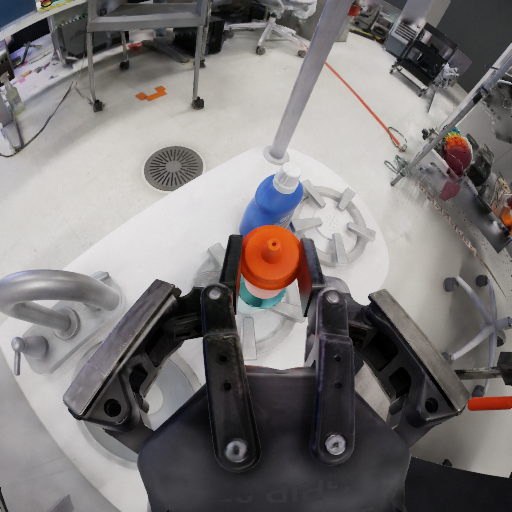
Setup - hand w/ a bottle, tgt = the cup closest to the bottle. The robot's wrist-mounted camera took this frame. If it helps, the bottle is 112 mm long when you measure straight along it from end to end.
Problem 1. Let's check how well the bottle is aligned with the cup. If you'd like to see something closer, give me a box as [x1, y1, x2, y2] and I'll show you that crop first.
[190, 150, 370, 330]
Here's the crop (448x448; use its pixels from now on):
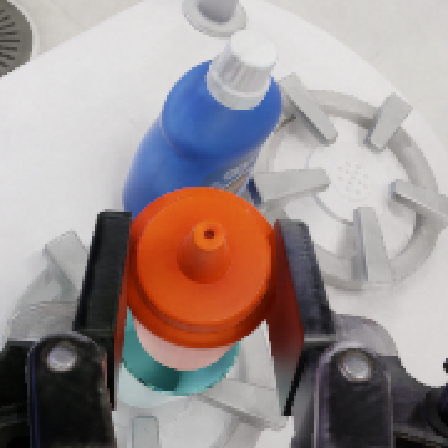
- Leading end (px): (186,319)
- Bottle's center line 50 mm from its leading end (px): (193,294)
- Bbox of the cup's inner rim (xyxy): [114, 270, 238, 392]
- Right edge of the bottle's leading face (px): (237,321)
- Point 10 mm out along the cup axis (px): (184,321)
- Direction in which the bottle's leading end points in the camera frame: [0.00, 0.22, 0.98]
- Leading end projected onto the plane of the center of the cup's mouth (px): (177,329)
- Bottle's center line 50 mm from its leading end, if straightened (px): (231,266)
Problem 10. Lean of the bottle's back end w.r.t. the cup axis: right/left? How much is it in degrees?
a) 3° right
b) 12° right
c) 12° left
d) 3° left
c
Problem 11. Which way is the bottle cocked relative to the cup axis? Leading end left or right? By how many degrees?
Right, 12°
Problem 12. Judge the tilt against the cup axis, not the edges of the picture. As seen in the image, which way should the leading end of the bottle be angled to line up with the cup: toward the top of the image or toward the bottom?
bottom
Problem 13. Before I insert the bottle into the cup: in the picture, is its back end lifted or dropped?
Dropped
